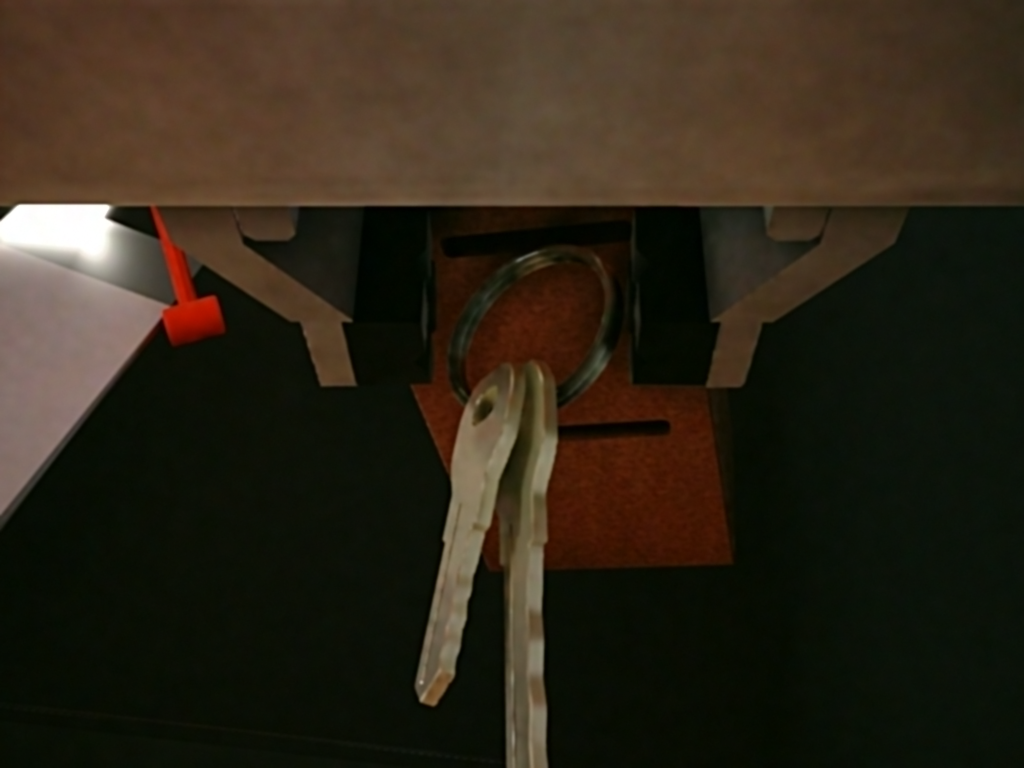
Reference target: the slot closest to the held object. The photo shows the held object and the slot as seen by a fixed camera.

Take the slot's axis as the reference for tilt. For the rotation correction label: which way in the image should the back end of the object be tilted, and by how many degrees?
Left, 4°

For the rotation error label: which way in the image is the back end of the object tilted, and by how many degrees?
Right, 4°

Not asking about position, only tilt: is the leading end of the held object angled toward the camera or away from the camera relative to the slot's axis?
toward

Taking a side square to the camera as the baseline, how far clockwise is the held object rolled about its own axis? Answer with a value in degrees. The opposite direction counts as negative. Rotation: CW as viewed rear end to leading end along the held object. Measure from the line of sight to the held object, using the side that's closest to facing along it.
-35

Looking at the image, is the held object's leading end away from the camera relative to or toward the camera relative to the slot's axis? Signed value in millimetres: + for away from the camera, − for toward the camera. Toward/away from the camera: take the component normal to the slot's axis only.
0.0

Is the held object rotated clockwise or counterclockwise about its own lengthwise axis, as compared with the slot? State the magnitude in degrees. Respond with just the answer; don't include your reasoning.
counterclockwise, 21°

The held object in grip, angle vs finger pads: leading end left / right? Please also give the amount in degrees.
right, 3°

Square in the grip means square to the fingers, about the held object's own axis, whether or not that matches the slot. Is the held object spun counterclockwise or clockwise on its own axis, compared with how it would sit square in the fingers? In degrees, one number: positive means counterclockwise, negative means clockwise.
+33

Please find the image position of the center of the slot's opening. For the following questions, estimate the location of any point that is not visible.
(535, 239)

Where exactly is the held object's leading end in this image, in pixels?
(537, 253)

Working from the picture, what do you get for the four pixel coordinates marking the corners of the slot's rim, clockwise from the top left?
(438, 238), (630, 219), (634, 241), (445, 259)

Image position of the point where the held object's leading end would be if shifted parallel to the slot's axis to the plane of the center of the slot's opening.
(539, 240)
